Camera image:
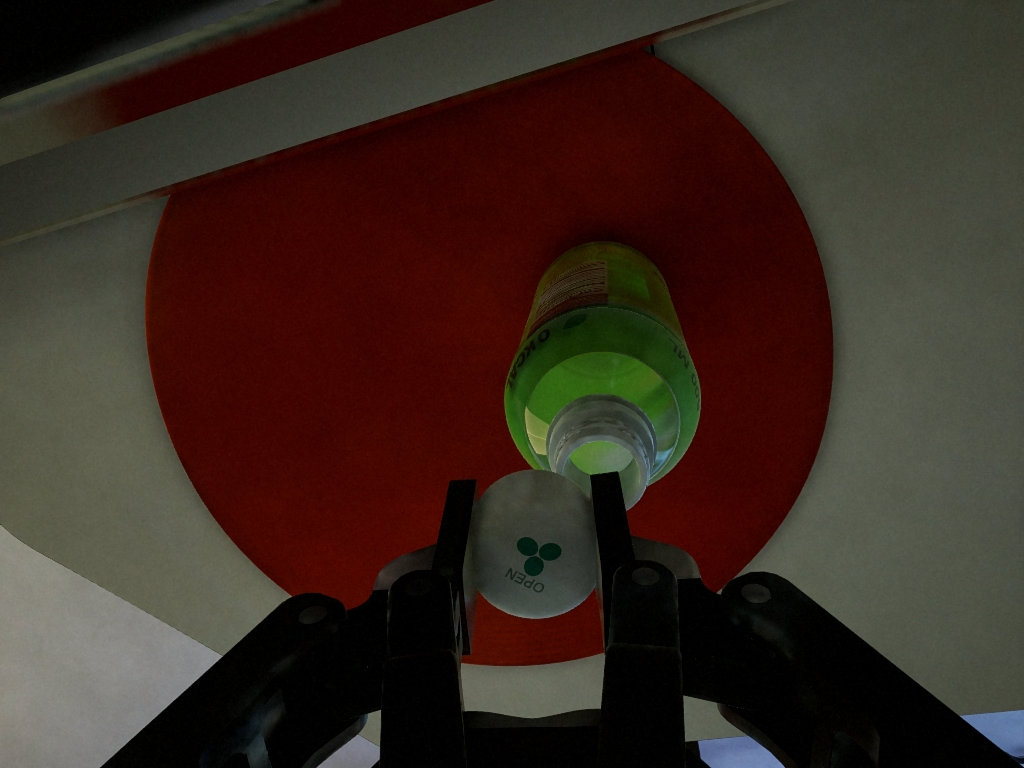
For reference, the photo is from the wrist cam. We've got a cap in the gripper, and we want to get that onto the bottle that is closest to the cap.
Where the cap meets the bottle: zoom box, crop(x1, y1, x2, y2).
crop(400, 280, 700, 580)
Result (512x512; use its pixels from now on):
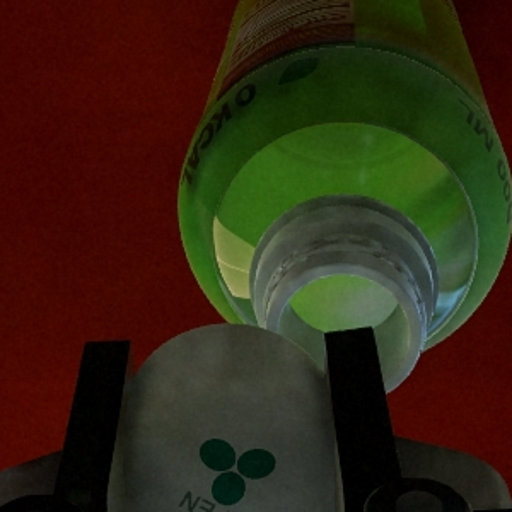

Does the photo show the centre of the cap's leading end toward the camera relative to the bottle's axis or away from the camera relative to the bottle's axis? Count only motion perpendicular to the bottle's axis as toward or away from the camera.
Away

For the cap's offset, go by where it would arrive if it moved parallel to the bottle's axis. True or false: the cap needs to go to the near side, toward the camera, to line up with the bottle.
True

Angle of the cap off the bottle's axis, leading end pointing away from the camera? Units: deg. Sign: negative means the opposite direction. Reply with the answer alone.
1

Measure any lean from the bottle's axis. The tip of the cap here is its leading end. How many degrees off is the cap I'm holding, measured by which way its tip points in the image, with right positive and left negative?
-5°

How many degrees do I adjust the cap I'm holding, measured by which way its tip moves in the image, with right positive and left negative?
5°

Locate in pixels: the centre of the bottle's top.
(343, 335)

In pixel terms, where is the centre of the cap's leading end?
(230, 417)

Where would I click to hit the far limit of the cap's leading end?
(223, 511)

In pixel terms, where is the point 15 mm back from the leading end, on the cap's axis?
(230, 473)

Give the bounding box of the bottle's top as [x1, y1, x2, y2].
[265, 263, 421, 404]

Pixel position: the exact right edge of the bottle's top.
(423, 343)

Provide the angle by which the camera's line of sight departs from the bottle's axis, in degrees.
26 degrees

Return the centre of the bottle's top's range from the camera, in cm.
21.5 cm

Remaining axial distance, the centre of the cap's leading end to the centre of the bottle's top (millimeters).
27.8 mm

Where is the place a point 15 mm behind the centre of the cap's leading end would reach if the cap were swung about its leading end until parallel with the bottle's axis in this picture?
(220, 475)

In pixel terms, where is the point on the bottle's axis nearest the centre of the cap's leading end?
(342, 423)

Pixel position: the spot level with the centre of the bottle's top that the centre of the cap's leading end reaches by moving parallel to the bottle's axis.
(244, 331)
